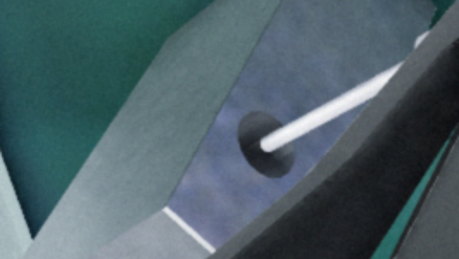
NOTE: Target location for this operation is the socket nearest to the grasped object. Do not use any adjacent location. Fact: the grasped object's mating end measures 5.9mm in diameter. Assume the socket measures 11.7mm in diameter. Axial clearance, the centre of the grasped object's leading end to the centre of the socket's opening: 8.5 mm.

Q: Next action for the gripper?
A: Tilt the grasped object's rear end 2° up in the image and 5° away from the camera, pivoting on its leading end. Move the grasped object 10 mm away from the camera. Then guide it straight in.
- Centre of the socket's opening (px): (266,144)
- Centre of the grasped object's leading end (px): (265,145)
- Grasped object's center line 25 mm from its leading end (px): (372,86)
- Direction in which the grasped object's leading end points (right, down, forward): [-0.59, 0.43, 0.69]
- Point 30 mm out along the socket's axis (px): (393,63)
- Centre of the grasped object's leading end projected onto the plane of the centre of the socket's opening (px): (231,167)
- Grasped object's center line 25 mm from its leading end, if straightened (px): (377,75)
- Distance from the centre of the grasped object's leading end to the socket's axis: 10 mm
